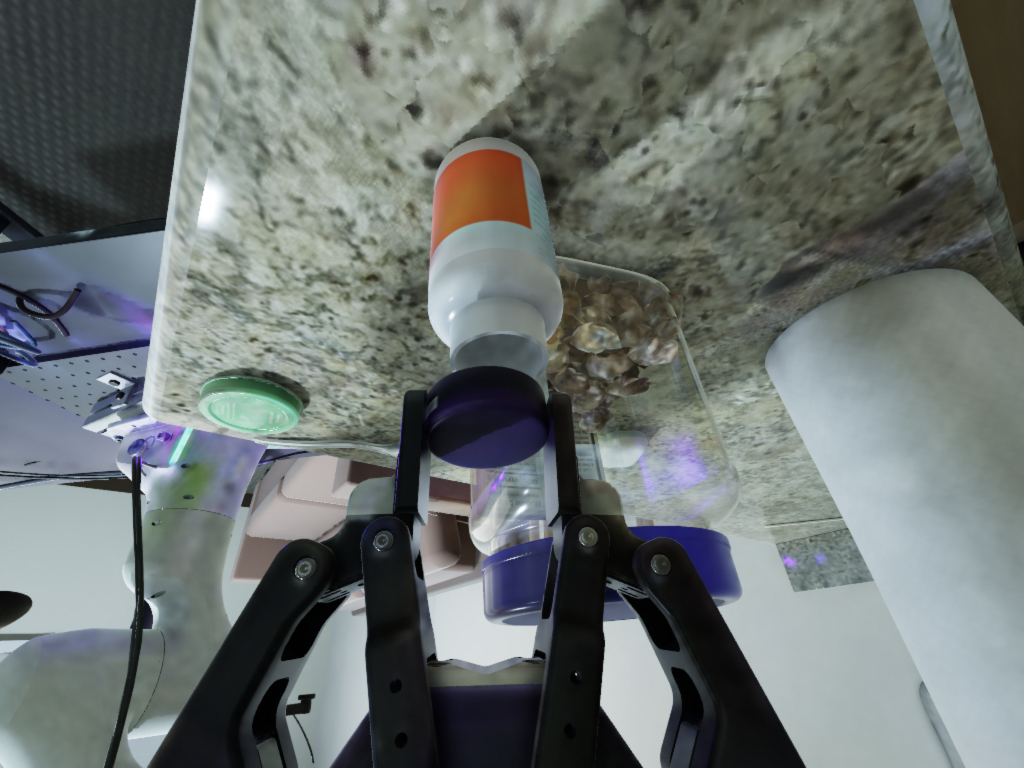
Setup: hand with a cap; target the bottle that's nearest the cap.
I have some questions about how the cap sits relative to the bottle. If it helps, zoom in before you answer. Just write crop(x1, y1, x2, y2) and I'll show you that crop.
crop(390, 290, 580, 480)
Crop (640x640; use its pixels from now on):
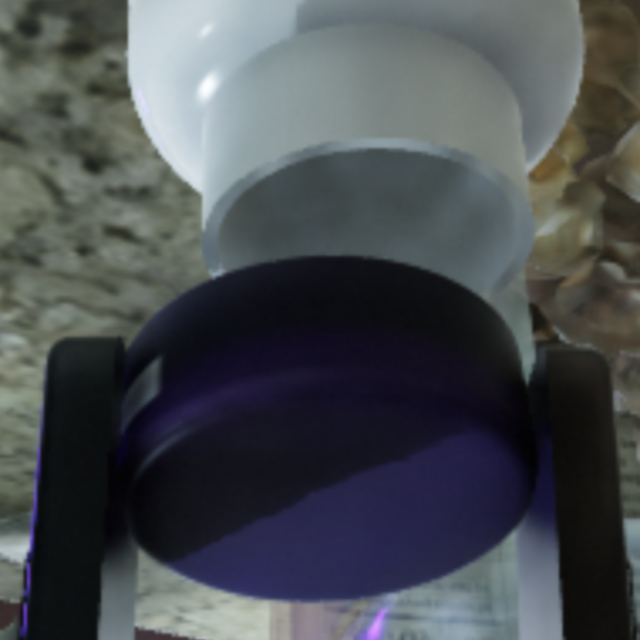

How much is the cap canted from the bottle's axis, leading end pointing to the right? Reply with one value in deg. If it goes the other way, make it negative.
-1

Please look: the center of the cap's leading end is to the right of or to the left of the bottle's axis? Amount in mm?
5 mm left

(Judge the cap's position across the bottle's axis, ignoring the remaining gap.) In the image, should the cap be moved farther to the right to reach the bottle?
Yes

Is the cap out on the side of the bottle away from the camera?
Yes

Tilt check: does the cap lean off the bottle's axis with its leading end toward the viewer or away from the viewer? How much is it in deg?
5° away

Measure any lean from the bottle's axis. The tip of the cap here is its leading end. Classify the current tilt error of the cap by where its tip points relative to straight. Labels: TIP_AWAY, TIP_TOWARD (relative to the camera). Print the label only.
TIP_AWAY
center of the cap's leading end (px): [323, 382]
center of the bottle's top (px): [369, 246]
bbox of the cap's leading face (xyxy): [121, 251, 520, 487]
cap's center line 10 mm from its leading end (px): [327, 466]
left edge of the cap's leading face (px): [122, 394]
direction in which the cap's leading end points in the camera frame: [-0.08, -0.78, 0.62]
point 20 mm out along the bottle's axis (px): [379, 417]
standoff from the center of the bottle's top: 13 mm
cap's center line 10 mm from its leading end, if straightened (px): [326, 471]
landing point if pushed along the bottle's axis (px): [319, 278]
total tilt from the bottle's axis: 5°
